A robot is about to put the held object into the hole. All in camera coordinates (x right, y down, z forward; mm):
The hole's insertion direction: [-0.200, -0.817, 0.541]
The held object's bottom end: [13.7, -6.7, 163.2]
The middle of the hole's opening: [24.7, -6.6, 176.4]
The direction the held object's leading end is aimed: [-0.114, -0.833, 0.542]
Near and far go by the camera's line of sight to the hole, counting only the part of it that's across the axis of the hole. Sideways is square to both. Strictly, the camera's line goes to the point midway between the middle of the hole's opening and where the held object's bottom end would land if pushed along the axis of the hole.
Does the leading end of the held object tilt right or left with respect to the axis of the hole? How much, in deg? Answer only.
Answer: right, 5°
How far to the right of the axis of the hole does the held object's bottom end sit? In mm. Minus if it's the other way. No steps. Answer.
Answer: -9
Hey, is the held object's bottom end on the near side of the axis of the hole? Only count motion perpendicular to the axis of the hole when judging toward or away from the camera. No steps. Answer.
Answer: yes
